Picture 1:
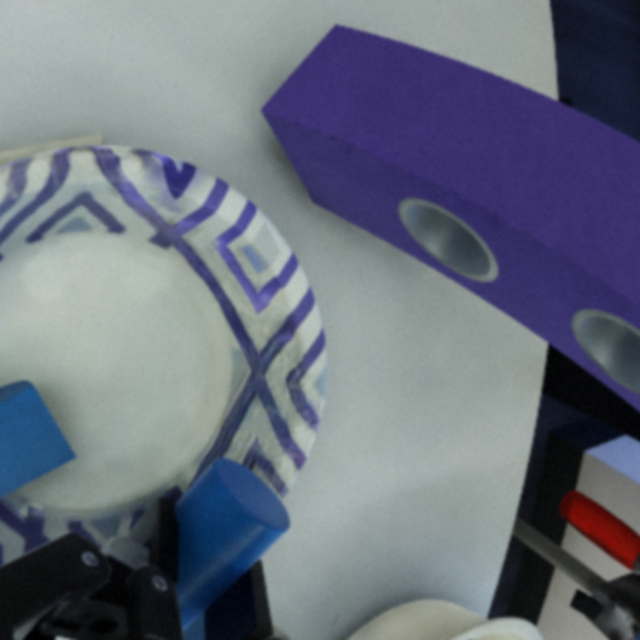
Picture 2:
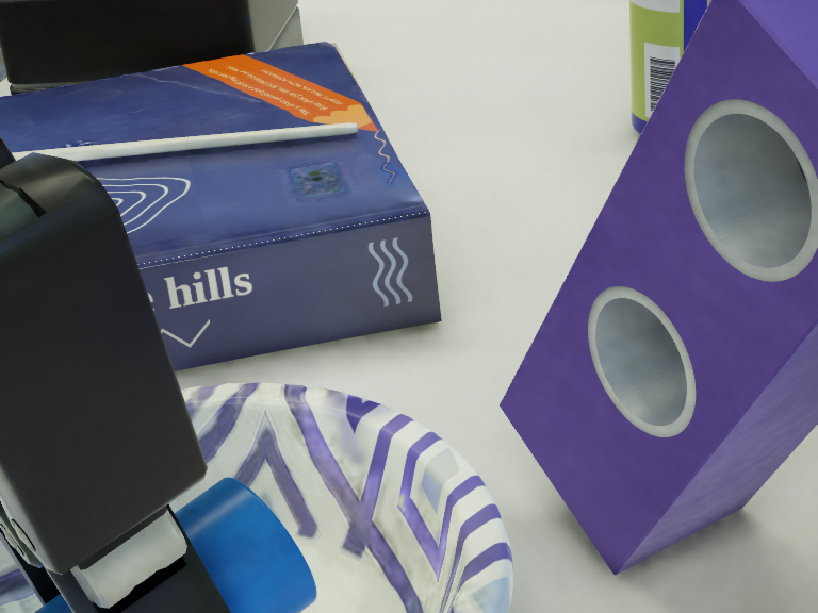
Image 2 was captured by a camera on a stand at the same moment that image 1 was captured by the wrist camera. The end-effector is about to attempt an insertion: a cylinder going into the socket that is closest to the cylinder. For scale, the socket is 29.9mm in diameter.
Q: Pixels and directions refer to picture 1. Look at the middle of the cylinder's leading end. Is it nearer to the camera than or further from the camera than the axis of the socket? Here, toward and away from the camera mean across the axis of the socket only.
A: further
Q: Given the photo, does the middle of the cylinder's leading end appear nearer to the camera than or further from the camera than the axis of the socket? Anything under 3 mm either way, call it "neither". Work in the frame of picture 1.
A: neither
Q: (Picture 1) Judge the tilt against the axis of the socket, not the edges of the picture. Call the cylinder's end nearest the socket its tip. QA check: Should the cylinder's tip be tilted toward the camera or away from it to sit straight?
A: The tip should be tilted 13° away from the camera.
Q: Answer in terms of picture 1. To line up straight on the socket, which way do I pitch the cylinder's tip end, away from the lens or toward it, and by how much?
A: Away from the lens, 13°
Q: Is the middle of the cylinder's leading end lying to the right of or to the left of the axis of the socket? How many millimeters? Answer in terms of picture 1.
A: left, 0.1 mm
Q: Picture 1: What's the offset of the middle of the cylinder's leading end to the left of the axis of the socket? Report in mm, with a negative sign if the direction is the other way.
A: 0.1
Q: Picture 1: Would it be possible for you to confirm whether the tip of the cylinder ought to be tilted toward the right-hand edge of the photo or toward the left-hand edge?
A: It ought to be tilted toward the left-hand edge.
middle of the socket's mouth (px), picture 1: [447, 241]
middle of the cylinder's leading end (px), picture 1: [253, 492]
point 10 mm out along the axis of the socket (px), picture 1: [429, 266]
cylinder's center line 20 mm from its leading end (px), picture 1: [210, 538]
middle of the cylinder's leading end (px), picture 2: [270, 538]
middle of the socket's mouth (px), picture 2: [639, 362]
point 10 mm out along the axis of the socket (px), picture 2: [604, 378]
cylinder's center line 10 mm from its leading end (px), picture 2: [228, 570]
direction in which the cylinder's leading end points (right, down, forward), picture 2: [0.75, -0.53, 0.40]
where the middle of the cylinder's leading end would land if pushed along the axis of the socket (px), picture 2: [642, 370]
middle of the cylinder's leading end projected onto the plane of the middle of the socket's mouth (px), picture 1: [445, 242]
